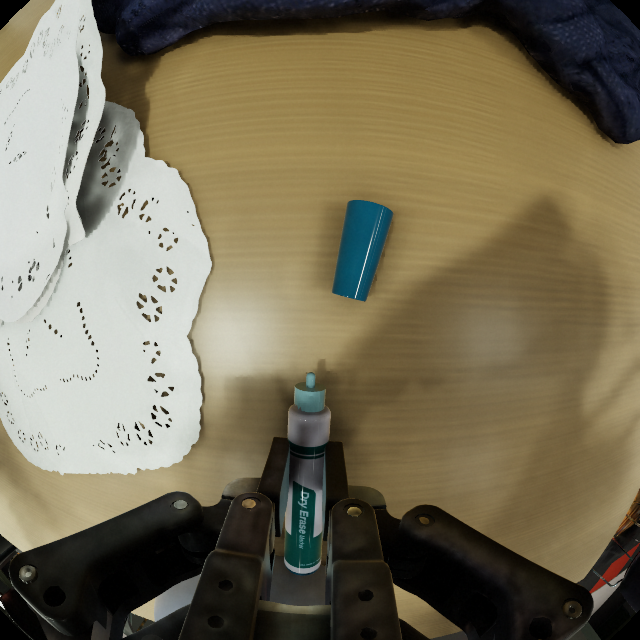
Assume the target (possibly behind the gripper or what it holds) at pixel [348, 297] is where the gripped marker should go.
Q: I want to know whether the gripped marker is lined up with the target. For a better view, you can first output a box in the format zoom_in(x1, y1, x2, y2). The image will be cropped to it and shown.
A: zoom_in(190, 180, 470, 460)
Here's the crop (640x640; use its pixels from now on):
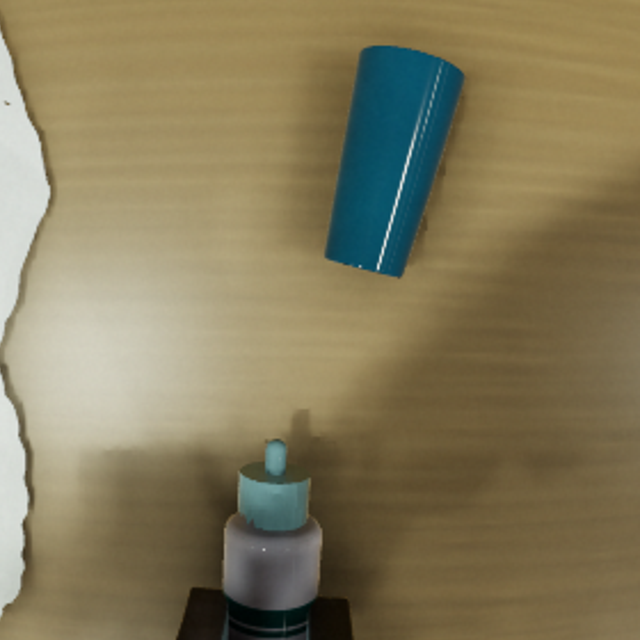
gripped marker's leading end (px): x=277, y=438
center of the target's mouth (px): x=362, y=268
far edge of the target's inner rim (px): x=361, y=267
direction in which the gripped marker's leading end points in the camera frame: [0.06, -0.99, -0.10]
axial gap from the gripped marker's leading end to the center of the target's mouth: 30.0 mm
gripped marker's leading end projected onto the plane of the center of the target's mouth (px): x=322, y=258
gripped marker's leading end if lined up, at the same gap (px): x=316, y=444

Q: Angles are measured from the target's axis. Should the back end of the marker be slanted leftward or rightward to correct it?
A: It should be slanted leftward.

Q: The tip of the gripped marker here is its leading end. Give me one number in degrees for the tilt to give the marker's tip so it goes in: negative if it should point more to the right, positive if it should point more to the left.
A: -10.8°

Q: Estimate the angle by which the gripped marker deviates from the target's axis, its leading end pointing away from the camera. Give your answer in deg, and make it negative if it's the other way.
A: 0.0
